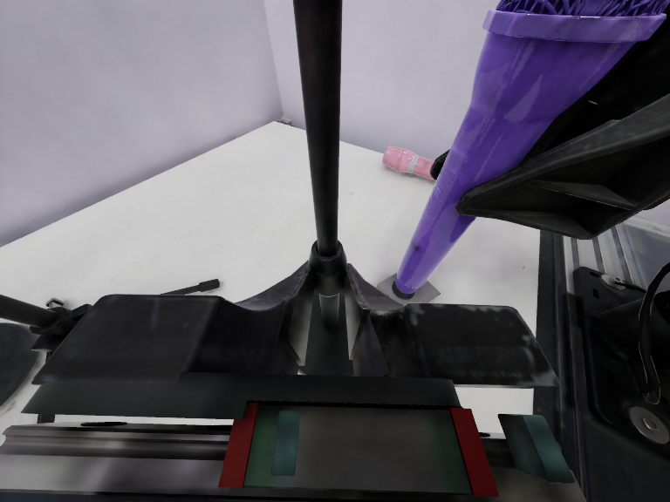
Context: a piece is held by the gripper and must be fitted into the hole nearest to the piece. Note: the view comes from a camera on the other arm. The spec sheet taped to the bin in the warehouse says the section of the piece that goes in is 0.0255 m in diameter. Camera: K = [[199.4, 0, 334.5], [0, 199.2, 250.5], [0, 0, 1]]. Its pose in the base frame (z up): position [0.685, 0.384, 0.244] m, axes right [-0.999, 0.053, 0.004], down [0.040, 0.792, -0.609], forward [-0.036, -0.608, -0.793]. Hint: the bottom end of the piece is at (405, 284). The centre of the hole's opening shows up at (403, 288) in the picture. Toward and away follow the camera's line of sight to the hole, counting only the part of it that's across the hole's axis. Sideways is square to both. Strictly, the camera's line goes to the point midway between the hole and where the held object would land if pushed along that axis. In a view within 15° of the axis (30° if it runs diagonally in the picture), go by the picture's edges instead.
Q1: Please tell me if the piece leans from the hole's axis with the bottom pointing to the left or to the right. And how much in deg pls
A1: right, 0.2 degrees

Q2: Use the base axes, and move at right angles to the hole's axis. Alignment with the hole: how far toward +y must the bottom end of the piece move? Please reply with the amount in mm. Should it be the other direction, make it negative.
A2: +3.5

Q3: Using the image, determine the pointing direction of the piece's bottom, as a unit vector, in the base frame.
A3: [-0.01, 0.00, -1.00]

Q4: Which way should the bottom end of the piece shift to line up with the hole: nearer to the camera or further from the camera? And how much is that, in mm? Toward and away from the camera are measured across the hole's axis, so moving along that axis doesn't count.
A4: nearer, 4.5 mm

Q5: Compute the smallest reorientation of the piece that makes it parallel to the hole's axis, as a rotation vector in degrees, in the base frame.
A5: [0, 0, 0]

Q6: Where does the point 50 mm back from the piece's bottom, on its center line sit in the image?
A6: (420, 260)

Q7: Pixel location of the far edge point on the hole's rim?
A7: (408, 280)

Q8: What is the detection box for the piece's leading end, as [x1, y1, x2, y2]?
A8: [395, 275, 417, 294]

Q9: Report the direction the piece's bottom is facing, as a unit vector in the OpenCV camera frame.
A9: [0.00, 0.61, 0.80]

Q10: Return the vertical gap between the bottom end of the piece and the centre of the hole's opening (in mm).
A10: 4.3 mm

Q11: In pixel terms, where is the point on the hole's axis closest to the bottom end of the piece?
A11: (404, 287)

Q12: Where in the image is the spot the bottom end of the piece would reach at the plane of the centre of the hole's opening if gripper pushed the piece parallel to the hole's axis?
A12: (404, 286)

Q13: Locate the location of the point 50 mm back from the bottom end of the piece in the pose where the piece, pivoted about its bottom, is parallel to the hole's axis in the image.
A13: (420, 259)
